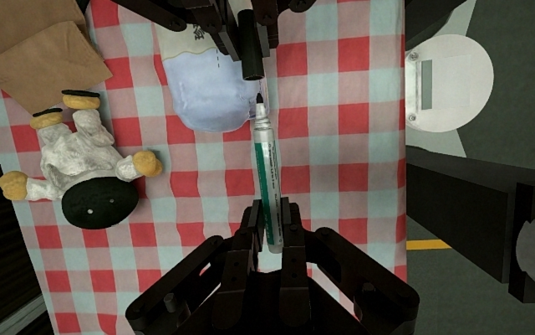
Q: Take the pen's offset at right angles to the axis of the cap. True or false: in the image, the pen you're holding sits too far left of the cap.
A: False
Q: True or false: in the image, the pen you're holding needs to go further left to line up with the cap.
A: True
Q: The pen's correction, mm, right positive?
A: -2.4 mm
